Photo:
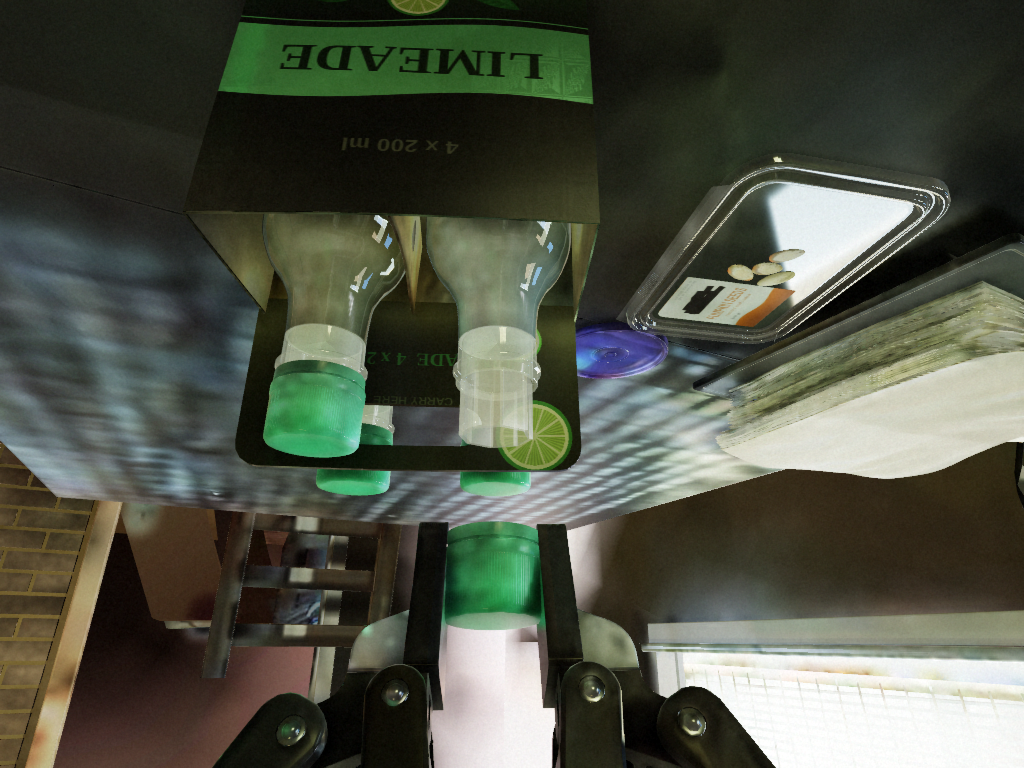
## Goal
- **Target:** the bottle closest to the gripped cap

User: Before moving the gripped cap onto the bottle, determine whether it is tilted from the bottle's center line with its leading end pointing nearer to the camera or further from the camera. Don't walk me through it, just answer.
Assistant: Further
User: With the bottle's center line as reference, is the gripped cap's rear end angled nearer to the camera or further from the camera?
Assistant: Nearer
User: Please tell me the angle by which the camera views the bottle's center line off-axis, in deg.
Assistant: 72 degrees
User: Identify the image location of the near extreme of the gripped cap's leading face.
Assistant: (493, 520)
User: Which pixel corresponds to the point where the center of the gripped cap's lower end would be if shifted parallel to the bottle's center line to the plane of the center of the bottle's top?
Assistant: (494, 434)
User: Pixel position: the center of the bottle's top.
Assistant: (496, 437)
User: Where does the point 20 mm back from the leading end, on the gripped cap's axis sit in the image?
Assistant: (492, 618)
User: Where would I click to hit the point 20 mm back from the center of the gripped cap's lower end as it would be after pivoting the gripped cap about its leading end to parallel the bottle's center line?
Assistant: (492, 620)
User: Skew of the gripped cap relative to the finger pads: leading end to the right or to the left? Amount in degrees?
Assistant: 0 degrees
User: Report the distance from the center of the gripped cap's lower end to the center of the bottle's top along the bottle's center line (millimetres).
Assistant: 27.9 mm
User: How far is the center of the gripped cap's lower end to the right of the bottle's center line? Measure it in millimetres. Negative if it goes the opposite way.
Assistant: -0.5
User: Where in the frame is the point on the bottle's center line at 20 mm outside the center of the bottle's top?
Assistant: (495, 508)
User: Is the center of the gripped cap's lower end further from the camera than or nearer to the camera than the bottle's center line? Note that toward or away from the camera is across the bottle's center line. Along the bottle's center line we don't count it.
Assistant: Nearer
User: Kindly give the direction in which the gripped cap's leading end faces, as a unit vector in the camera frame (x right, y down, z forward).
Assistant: [-0.01, -0.84, 0.54]
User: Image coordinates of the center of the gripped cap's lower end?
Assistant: (493, 537)
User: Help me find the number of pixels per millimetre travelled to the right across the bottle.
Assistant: 3.6
